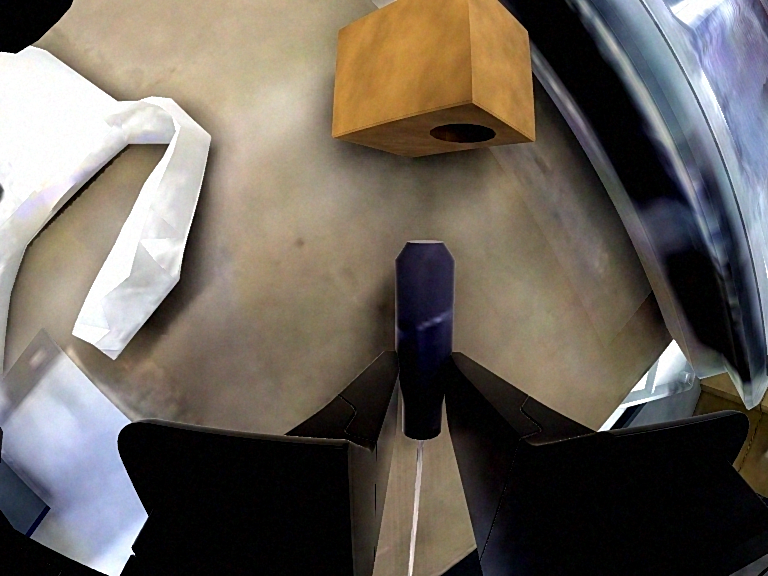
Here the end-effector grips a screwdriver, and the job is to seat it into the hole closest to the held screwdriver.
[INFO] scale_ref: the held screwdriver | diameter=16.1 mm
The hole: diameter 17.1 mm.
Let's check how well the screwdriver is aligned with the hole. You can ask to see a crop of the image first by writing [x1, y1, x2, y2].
[310, 70, 710, 470]
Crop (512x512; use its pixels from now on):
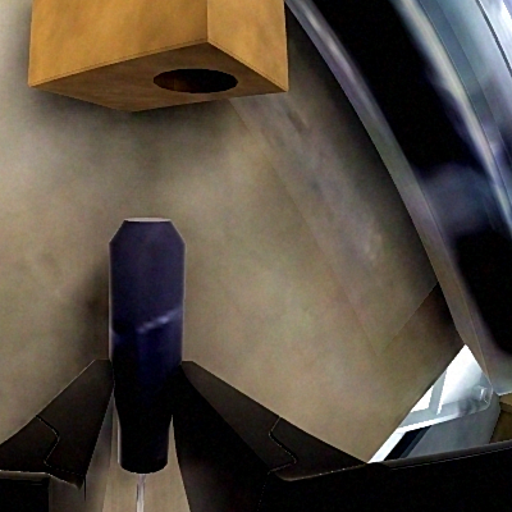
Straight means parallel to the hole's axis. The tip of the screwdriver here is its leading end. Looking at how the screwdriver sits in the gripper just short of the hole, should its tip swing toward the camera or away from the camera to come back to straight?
Its tip should swing 6° away from the camera.
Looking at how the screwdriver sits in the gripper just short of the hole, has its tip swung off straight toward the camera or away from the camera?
Its tip has swung 6° toward the camera.
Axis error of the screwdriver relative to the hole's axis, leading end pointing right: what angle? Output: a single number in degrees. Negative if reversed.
-1
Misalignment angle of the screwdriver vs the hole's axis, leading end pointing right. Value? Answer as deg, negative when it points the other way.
-1
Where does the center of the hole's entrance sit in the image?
[195, 81]
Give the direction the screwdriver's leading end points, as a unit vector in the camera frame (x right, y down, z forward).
[-0.01, -0.98, -0.21]
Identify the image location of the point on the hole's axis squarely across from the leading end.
[193, 220]
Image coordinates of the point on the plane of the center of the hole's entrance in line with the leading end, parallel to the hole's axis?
[150, 87]
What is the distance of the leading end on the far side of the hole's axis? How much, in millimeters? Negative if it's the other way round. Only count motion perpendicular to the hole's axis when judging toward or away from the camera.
4.6
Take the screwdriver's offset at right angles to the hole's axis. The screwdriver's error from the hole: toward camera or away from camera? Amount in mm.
Away from camera, 4.6 mm.
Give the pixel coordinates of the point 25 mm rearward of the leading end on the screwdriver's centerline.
[146, 336]
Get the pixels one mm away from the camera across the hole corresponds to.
1.4
